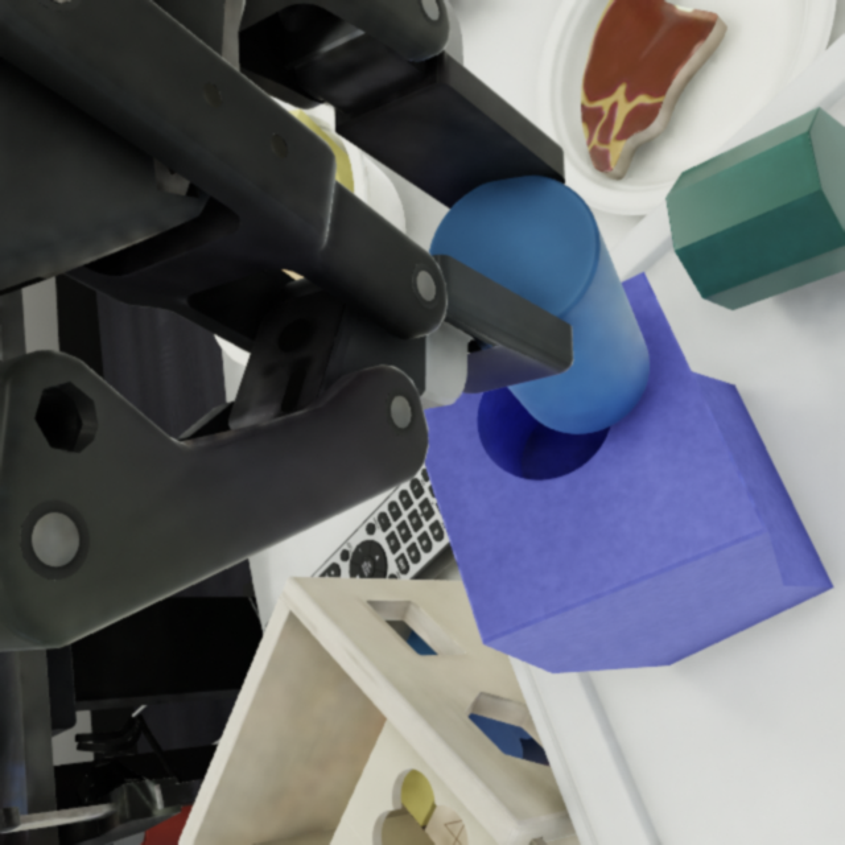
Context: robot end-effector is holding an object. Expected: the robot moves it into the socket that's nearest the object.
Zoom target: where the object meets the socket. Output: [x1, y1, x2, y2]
[340, 80, 780, 520]
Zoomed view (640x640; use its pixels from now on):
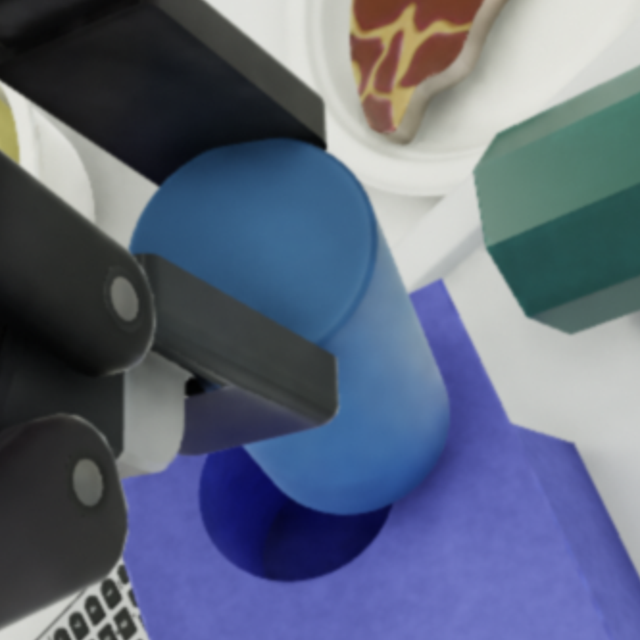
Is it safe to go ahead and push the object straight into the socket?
No. Tilt the object's back end 3 degrees up in the image, pivoting on its leading end. Move the object 9.4 mm left and 8.3 mm down in the image. Then guide it straight in.
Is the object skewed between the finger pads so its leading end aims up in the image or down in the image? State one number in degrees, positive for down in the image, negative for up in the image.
1
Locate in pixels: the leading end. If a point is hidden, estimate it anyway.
[350, 421]
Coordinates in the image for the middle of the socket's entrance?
[295, 484]
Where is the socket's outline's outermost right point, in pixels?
[396, 470]
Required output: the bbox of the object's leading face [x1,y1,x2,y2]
[256, 329, 450, 515]
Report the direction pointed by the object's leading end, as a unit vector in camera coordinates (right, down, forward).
[0.34, 0.28, 0.90]
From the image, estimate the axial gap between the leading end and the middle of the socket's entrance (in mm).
1.6
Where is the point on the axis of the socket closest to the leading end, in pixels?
[292, 480]
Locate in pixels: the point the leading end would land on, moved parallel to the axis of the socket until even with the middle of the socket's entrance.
[353, 425]
